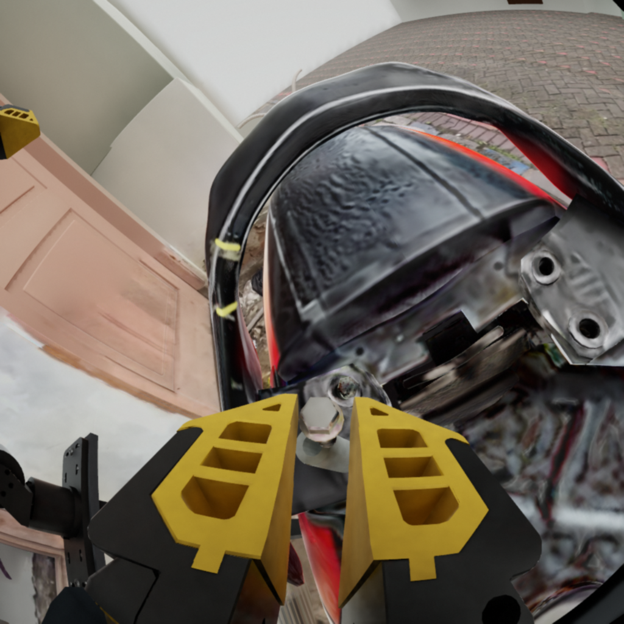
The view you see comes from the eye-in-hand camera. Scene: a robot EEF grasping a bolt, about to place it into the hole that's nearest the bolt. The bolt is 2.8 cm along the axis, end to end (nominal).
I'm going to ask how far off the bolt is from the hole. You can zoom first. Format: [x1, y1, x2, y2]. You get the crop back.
[270, 390, 390, 510]
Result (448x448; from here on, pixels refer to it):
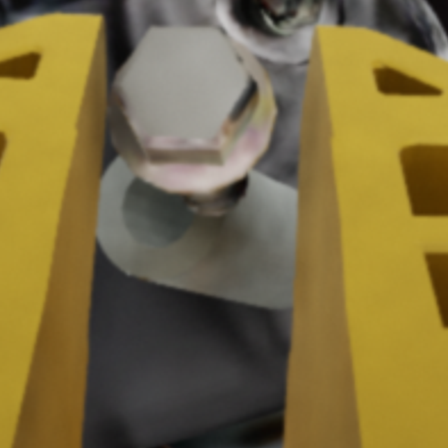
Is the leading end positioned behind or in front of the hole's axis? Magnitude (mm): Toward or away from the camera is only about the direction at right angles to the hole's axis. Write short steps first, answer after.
Leading end at (212, 183), hole at (158, 206)
Gap along the axis ≈ 1.9 mm
Pushed straight in, it lands at (220, 186)
Its miss has a component of 50.2 px toward the viewer
Scale that way ≈ 8.85 px/mm
Offset = 50.2 / 8.85 = 5.7 mm
Answer: 5.7 mm in front
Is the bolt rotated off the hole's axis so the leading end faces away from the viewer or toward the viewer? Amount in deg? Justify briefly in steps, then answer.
Leading end at (212, 183)
20 mm back along its center line: (194, 118)
If it were straight, that would be at (109, 138)
The difference has a component of 62.3 px toward the viewer
At about 10.43 px/mm, that's 62.3 / 10.43 = 6.0 mm
Its tail end leans asin(6.0 / 20) = 17° that way, so its leading end points away from the viewer
Answer: 17° away
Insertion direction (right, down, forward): [0.46, 0.52, 0.72]
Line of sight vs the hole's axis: 30°
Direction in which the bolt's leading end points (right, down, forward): [0.12, 0.63, 0.77]
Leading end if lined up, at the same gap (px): (149, 203)
